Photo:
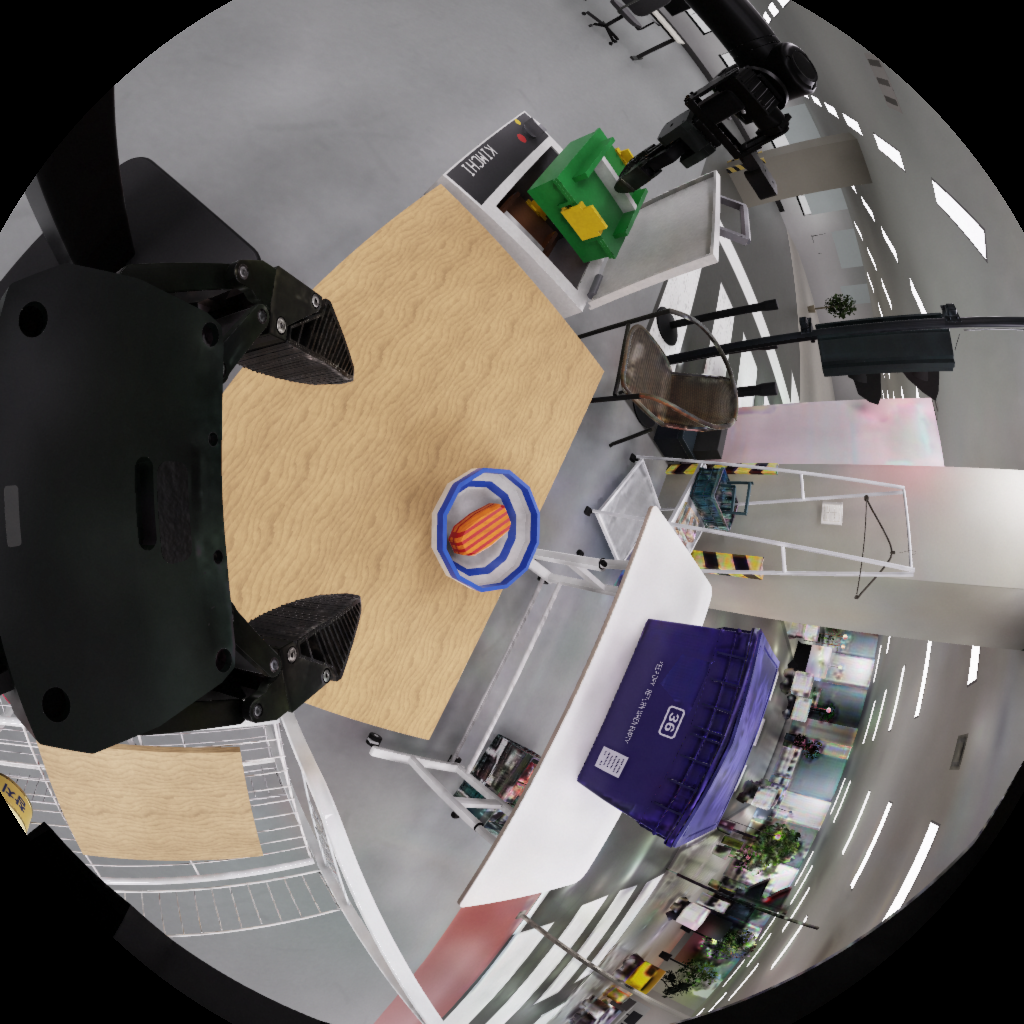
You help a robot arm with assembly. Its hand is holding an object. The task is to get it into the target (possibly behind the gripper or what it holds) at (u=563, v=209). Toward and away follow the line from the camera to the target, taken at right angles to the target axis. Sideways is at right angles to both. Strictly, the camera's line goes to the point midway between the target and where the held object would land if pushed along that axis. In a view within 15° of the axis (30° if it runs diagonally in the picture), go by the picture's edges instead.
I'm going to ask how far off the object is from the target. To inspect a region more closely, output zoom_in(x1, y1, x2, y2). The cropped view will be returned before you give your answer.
zoom_in(390, 100, 680, 390)
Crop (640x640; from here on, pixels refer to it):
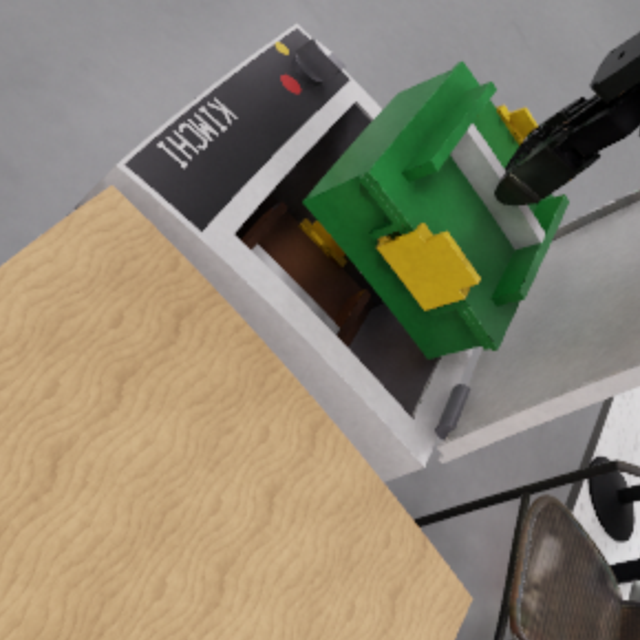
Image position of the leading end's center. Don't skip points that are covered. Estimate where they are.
[413, 216]
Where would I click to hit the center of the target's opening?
[383, 240]
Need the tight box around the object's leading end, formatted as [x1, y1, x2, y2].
[301, 93, 497, 360]
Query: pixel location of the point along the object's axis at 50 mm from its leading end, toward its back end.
[468, 196]
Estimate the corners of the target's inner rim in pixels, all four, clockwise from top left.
[356, 100], [488, 252], [413, 419], [233, 234]
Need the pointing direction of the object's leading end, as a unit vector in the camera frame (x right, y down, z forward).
[-0.68, -0.17, 0.71]
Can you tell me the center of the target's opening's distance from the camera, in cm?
71.1 cm
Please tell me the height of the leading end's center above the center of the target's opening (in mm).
21 mm
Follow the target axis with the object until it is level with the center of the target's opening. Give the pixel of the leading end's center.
[391, 227]
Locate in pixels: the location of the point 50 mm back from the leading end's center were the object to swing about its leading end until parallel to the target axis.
[466, 188]
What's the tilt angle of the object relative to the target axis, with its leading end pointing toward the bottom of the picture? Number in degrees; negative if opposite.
-7
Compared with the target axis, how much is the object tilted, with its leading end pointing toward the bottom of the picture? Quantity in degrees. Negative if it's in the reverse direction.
-7
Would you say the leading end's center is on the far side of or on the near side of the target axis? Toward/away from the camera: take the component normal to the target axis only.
far side
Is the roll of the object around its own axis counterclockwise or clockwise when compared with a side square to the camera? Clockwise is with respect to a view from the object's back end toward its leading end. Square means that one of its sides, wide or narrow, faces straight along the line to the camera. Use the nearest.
counterclockwise
